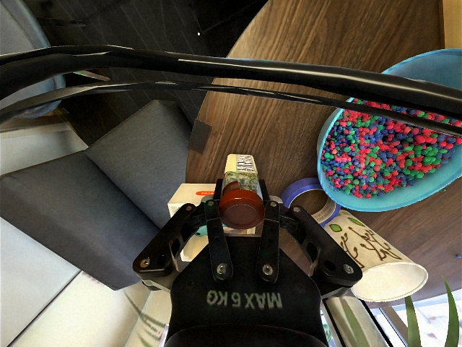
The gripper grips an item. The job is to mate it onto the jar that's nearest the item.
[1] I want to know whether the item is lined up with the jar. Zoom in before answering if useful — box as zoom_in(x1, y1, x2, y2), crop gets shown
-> zoom_in(180, 140, 280, 240)
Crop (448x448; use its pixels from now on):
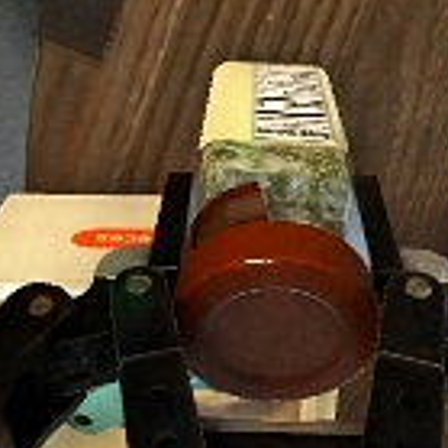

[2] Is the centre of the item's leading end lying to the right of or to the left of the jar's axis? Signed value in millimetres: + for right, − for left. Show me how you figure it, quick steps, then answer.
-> Leading end at (273, 296), jar at (271, 280)
Gap along the axis ≈ 8.3 mm
Pushed straight on, it lands at (272, 273)
Its miss has a component of 0.7 px right
Scale that way ≈ 4.23 px/mm
Offset = 0.7 / 4.23 = 0.2 mm
Final answer: 0.2

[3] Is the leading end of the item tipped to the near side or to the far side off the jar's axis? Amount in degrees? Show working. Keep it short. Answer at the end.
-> Leading end at (273, 296)
10 mm back along its center line: (273, 331)
If it were straight, that would be at (274, 326)
The difference has a component of 5.1 px to the far side
At about 3.72 px/mm, that's 5.1 / 3.72 = 1.4 mm
Its tail end leans asin(1.4 / 10) = 8° that way, so its leading end points to the near side
Final answer: 8 deg to the near side

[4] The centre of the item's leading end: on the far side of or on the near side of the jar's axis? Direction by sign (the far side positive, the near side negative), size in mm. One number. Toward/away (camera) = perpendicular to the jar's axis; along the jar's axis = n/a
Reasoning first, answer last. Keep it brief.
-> Leading end at (273, 296), jar at (271, 280)
Gap along the axis ≈ 8.3 mm
Pushed straight on, it lands at (272, 273)
Its miss has a component of 6.4 px to the near side
Scale that way ≈ 3.47 px/mm
Offset = 6.4 / 3.47 = 1.8 mm
Final answer: -1.8
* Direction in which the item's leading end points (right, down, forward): [0.04, -0.55, 0.83]
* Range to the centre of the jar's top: 15.7 cm
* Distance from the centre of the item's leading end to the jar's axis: 1.8 mm
